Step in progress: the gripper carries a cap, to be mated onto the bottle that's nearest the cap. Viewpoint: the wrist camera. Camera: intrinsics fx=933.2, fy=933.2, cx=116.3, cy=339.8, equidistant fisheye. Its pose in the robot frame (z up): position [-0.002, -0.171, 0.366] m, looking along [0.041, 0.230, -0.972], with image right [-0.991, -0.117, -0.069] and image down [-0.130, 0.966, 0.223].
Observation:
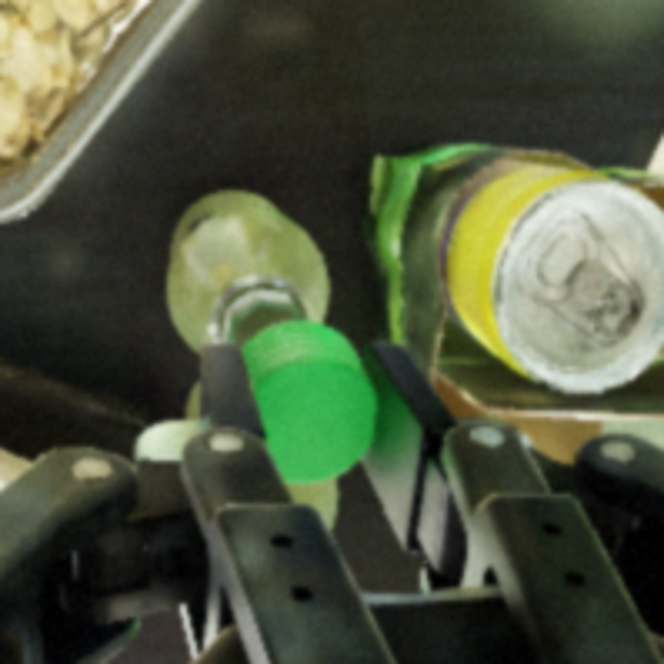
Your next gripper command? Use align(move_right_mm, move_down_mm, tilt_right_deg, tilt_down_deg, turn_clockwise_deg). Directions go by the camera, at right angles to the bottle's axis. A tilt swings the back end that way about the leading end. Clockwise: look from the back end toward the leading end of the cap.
align(-1.5, 0.7, -4, -10, 0)
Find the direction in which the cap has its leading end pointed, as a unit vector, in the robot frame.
[0.08, -0.16, -0.98]
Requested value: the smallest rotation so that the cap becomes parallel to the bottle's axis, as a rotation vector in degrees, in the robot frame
[9, 5, 0]
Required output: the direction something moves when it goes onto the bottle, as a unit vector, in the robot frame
[0.00, 0.00, -1.00]
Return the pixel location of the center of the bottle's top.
(269, 343)
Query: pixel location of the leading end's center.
(293, 380)
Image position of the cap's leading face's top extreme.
(298, 317)
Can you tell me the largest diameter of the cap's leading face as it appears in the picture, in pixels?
133
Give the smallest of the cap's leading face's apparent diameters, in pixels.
118
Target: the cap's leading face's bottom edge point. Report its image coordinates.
(287, 439)
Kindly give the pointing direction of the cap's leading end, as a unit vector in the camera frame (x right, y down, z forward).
[0.00, -0.39, 0.92]
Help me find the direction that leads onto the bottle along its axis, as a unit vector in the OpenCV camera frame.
[0.07, -0.22, 0.97]
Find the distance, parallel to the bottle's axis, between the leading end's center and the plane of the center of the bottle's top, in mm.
Can't tell exactly when looking along the axis: about 17 to 39 mm. A look from the side would help.
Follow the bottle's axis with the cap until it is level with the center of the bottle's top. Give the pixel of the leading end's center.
(275, 340)
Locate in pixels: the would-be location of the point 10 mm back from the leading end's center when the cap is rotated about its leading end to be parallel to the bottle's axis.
(299, 395)
